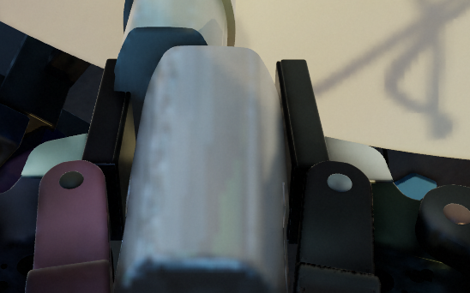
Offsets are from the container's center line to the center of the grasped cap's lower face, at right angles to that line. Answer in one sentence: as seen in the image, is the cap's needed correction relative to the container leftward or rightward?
Its needed correction is leftward.
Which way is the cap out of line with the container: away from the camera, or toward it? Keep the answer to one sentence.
It is out of line toward the camera.
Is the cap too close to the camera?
Yes.
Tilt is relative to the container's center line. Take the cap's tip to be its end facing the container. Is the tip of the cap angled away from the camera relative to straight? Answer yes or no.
no
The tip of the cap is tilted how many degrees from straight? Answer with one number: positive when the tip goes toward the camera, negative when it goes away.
+6°
